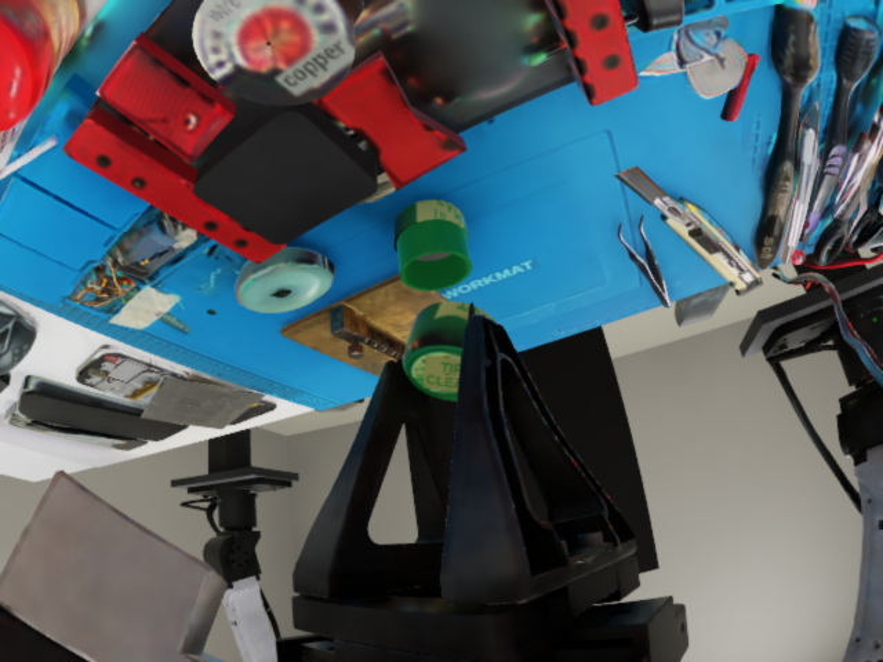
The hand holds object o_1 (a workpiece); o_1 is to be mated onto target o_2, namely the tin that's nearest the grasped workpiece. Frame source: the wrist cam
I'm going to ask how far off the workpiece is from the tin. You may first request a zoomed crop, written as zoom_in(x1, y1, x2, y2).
zoom_in(270, 180, 520, 430)
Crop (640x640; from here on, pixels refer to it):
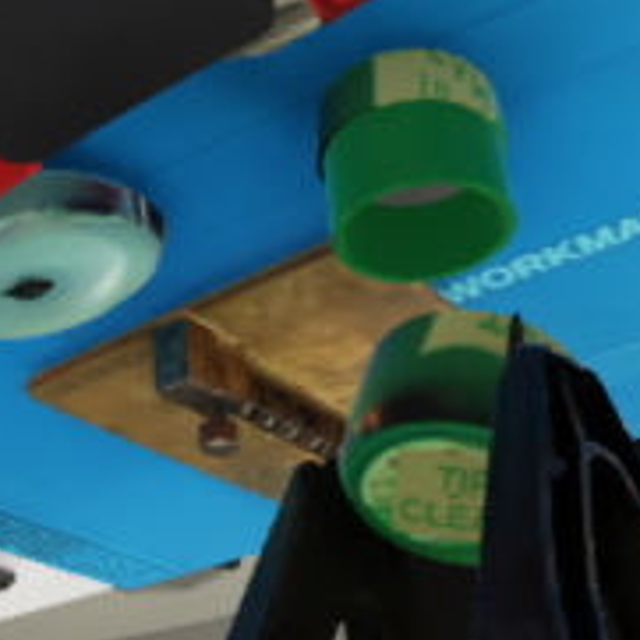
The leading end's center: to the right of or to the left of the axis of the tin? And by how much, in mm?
3.5 mm right
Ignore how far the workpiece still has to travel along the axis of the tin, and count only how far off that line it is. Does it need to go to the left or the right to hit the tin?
left
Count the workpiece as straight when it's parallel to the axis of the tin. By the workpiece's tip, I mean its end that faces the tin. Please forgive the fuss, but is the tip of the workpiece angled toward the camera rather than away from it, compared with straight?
No
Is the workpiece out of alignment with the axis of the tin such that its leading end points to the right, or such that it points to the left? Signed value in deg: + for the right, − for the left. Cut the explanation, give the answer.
16
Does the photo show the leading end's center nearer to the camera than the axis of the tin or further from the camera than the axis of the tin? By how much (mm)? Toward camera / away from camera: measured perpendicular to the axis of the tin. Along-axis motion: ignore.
0.7 mm nearer
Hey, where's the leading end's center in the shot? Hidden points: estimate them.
[477, 397]
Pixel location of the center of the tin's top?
[424, 234]
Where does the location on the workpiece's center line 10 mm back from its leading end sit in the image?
[464, 454]
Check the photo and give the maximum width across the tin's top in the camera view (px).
187
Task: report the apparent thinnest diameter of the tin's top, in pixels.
102
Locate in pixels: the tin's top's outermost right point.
[517, 219]
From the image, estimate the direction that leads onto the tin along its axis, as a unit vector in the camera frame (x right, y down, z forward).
[-0.14, -0.89, 0.43]
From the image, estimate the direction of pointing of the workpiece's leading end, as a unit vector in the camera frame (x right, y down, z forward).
[0.18, -0.69, 0.70]
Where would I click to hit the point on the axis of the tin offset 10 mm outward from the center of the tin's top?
[433, 294]
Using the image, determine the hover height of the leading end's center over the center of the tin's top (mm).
26.6
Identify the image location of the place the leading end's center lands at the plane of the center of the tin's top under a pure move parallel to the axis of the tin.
[448, 227]
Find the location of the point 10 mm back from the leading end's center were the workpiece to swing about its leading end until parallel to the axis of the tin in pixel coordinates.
[489, 469]
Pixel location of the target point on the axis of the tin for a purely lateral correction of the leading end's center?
[450, 404]
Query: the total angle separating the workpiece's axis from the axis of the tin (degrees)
27
